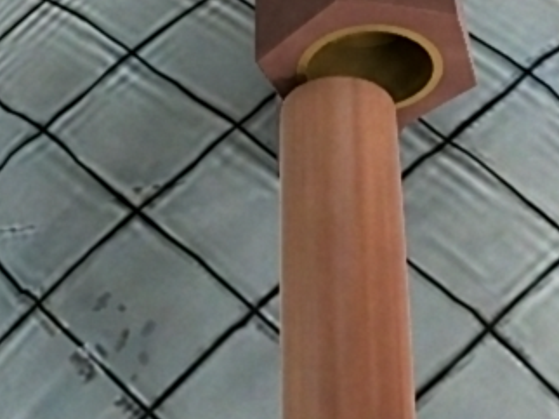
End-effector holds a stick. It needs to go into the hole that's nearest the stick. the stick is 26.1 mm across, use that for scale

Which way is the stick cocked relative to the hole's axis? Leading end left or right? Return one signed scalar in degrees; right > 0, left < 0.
1

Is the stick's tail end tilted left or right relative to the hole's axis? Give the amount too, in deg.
Left, 1 deg

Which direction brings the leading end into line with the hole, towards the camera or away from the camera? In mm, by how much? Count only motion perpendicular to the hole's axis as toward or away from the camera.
Towards, 7 mm

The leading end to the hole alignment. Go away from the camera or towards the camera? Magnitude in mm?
Towards, 7 mm

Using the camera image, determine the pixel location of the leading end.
[337, 108]

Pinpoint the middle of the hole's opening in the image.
[370, 71]

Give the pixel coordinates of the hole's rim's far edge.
[371, 107]

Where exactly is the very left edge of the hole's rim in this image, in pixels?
[306, 76]

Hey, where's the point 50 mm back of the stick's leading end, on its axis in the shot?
[344, 299]

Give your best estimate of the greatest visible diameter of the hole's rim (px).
128 px

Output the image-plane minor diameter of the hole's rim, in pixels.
77 px

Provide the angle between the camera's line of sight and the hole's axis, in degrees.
51 deg

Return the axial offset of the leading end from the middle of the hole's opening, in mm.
5 mm

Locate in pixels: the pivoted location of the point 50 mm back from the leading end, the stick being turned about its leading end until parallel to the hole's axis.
[350, 302]

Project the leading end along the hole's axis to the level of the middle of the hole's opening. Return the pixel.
[336, 92]
